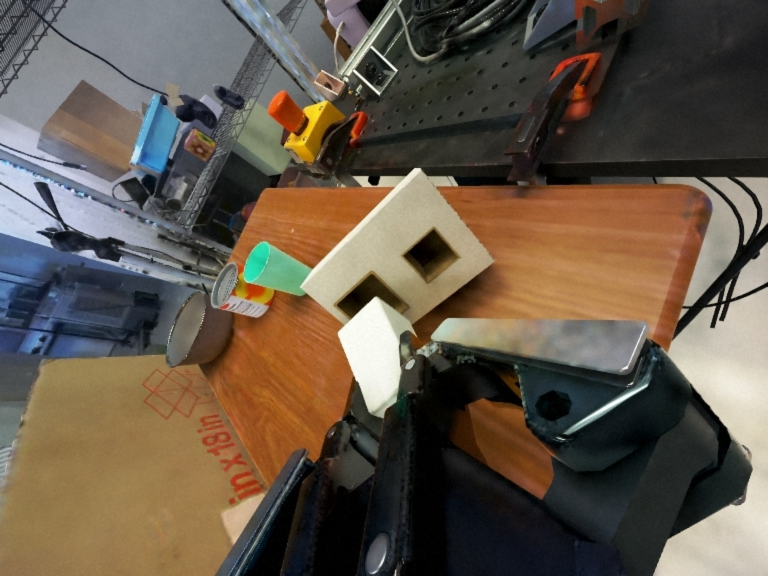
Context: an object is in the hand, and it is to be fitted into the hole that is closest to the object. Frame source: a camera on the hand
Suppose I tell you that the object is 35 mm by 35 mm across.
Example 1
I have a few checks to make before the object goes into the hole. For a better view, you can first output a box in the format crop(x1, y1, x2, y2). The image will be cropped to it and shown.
crop(270, 240, 460, 430)
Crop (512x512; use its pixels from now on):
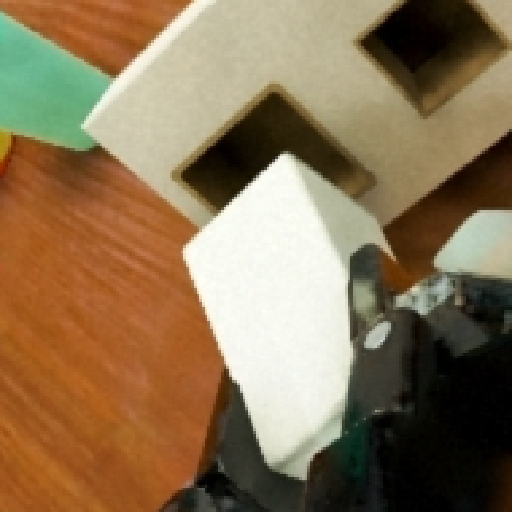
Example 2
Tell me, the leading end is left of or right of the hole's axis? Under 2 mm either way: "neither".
Right
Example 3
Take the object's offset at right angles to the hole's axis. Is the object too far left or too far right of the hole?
right
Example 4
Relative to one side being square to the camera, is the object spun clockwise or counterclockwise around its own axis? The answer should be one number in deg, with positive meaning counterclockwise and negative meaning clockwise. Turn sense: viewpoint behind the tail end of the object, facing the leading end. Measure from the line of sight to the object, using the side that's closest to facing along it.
25
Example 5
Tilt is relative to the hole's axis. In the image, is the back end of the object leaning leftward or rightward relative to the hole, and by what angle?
Rightward, 20°
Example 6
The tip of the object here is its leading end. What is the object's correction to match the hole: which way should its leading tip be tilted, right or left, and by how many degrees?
Right, 20 degrees
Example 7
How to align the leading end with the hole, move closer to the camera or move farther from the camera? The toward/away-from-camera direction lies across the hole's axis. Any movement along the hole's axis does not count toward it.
Closer
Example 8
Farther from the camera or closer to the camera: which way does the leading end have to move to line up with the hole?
Closer
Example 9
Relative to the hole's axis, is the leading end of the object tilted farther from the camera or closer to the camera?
Closer
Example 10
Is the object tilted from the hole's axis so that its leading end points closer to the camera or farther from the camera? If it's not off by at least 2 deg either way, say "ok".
Closer
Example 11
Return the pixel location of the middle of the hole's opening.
x=273, y=178
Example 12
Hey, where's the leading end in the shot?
x=281, y=231
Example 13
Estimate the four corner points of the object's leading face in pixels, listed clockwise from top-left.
x=178, y=249, x=285, y=147, x=374, y=214, x=277, y=302
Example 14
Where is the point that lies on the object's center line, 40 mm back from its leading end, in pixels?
x=339, y=362
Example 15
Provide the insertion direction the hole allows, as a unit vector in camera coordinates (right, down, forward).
[0.01, -0.42, 0.91]
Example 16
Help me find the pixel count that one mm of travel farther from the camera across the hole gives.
3.3
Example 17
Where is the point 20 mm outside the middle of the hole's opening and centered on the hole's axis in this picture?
x=269, y=219
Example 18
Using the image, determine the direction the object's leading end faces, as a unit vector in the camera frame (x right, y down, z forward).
[-0.32, -0.54, 0.78]
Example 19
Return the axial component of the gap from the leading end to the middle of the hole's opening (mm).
20 mm
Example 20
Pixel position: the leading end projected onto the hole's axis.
x=269, y=218
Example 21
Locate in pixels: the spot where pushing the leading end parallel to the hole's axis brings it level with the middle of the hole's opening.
x=284, y=190
